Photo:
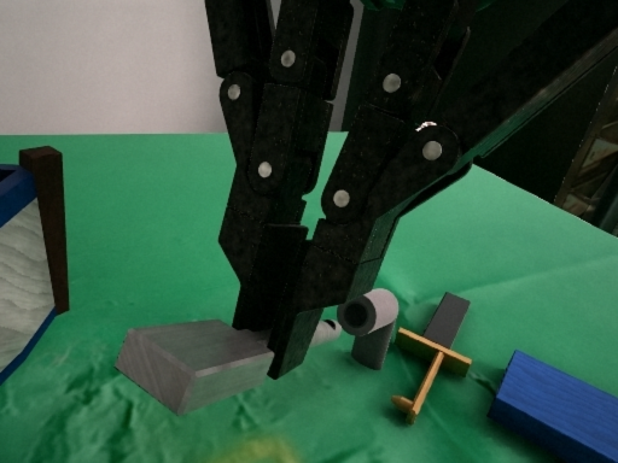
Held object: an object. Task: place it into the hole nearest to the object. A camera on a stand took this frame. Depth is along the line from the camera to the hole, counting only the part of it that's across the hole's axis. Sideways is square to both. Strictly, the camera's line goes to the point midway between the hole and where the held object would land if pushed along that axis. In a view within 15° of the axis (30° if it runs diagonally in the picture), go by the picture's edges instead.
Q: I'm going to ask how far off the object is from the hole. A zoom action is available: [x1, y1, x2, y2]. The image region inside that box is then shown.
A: [300, 280, 430, 410]
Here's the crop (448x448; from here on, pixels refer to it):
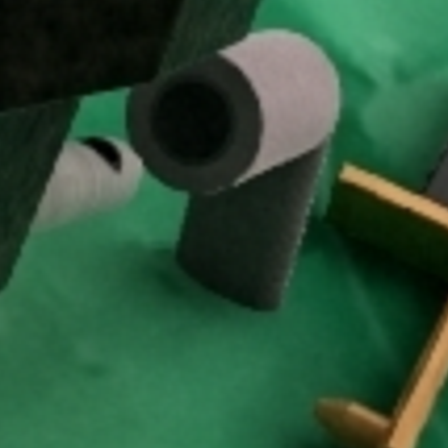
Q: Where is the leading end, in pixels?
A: (130, 167)
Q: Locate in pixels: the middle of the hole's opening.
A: (192, 120)
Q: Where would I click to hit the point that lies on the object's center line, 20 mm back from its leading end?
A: (59, 183)
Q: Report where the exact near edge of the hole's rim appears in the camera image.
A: (227, 108)
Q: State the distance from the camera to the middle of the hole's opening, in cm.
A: 19.0 cm
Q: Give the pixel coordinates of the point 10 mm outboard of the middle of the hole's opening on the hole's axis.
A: (162, 129)
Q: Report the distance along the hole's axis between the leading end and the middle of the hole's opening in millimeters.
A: 15.2 mm
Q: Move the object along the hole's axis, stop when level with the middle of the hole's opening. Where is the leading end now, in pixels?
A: (178, 150)
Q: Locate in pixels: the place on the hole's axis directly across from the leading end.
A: (145, 135)
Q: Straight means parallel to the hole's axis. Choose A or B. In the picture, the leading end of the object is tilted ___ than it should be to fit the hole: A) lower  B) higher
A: A
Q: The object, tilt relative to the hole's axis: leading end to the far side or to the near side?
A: Far side
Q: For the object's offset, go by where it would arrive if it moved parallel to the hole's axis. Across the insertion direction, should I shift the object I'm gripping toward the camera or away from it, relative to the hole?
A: I should shift it toward the camera.
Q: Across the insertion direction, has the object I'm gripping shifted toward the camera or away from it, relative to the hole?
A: It has shifted away from the camera.
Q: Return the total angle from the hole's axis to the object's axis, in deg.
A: 3.5°
